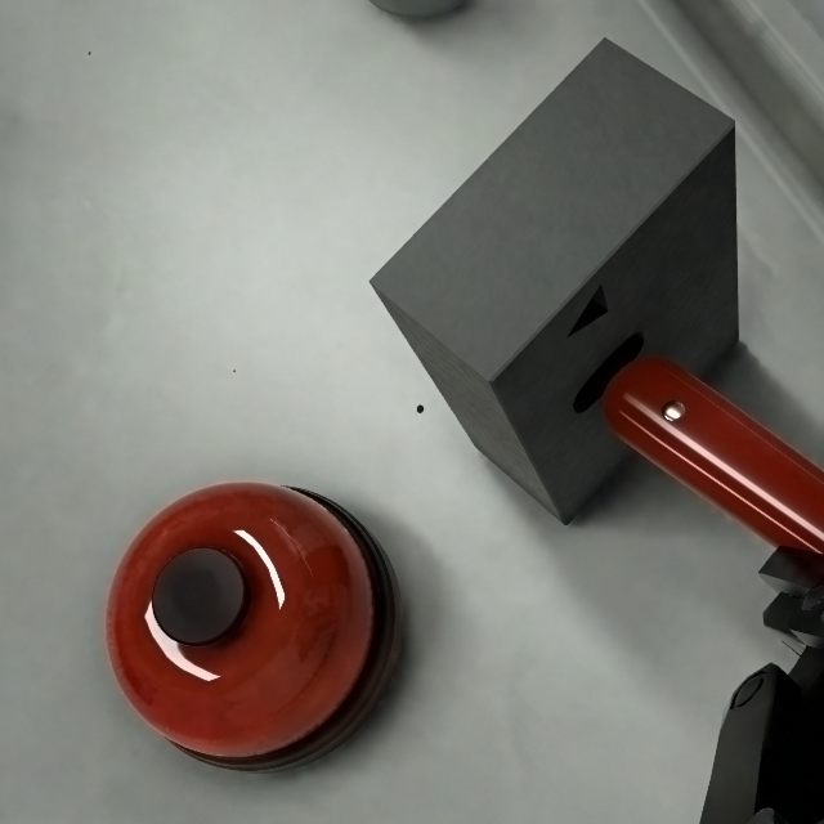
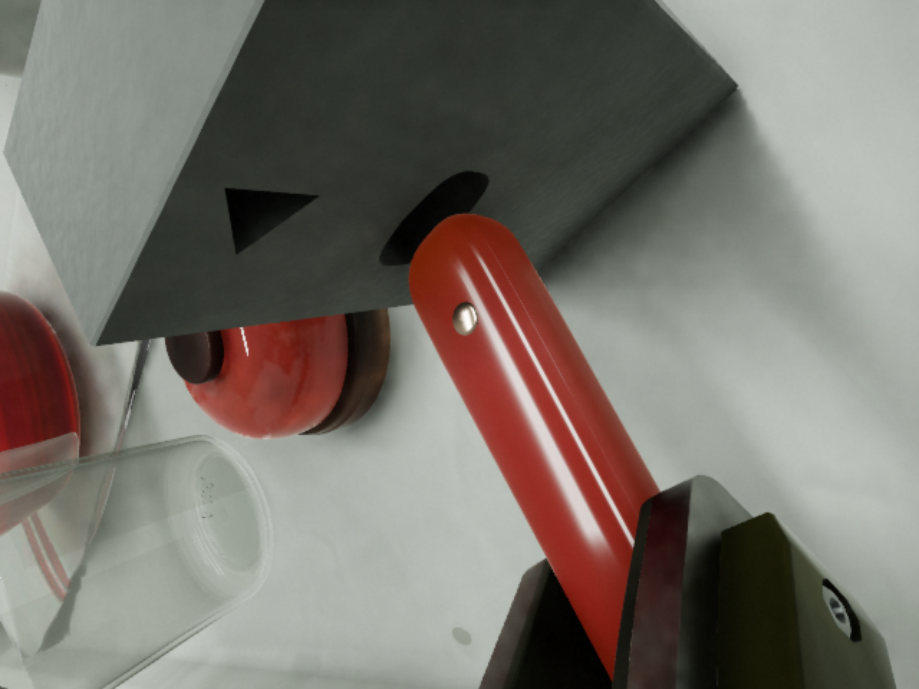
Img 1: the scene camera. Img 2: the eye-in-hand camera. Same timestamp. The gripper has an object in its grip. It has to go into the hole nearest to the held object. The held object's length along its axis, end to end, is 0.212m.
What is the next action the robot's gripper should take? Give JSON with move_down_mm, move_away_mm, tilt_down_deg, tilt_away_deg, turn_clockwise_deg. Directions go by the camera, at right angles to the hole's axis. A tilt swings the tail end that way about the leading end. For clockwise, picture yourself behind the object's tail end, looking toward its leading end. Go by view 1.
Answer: {"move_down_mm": 0.0, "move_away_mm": -0.2, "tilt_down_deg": 2, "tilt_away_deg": 9, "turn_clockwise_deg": 0}
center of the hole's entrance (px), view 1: [609, 372]
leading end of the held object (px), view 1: [616, 378]
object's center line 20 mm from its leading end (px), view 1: [689, 431]
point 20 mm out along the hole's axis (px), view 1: [683, 431]
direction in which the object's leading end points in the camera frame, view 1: [-0.63, -0.54, 0.56]
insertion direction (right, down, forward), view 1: [-0.68, -0.60, 0.41]
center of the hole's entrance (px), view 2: [433, 221]
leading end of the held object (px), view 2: [440, 231]
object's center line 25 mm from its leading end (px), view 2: [515, 367]
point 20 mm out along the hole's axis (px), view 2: [503, 326]
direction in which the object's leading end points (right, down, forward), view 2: [-0.42, -0.83, 0.37]
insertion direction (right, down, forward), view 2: [-0.52, -0.82, 0.24]
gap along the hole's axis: 2 mm
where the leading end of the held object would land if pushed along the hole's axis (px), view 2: [434, 221]
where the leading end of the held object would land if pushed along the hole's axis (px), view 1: [609, 373]
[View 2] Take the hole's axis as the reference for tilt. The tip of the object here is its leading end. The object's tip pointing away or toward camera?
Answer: away
